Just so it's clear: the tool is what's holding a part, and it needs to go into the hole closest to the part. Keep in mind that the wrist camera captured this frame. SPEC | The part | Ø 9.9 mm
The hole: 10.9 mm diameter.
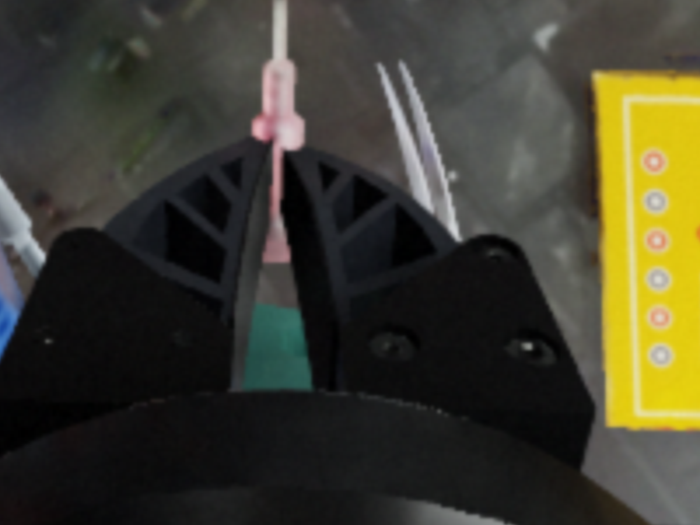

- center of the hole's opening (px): [303, 341]
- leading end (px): [275, 250]
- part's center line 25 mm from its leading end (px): [278, 139]
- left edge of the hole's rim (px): [278, 341]
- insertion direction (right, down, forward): [0.01, 0.95, 0.32]
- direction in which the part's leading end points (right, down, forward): [-0.01, 0.94, 0.33]
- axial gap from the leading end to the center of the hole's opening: 24.7 mm
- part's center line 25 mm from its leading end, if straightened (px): [274, 139]

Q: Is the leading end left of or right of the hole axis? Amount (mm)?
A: 5.9 mm left

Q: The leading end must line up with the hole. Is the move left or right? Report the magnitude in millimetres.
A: 5.9 mm right

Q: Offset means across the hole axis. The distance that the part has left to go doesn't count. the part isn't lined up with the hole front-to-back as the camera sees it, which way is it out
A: forward, toward the camera

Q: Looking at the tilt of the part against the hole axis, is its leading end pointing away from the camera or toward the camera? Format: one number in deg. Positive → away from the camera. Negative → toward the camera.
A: 0

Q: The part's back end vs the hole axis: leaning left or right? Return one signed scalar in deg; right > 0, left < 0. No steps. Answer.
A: 1
